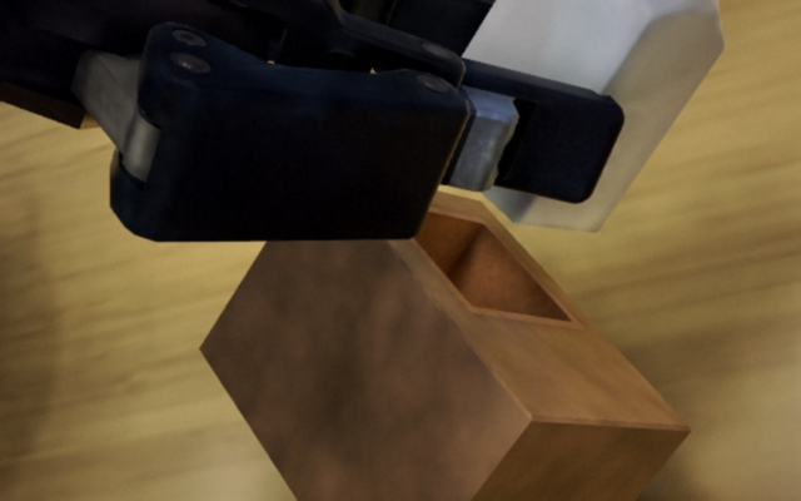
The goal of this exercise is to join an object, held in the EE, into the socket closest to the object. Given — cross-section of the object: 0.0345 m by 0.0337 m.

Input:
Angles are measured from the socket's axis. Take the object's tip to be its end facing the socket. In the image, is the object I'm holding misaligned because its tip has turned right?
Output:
Yes
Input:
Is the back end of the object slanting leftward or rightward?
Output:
It slants leftward.
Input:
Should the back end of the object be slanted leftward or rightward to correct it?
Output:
It should be slanted rightward.
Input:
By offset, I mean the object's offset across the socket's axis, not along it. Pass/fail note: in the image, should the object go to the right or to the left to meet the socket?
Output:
To the right
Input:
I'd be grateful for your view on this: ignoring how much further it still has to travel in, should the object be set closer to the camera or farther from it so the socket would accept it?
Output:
closer
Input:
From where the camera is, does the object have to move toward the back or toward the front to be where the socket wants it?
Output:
front
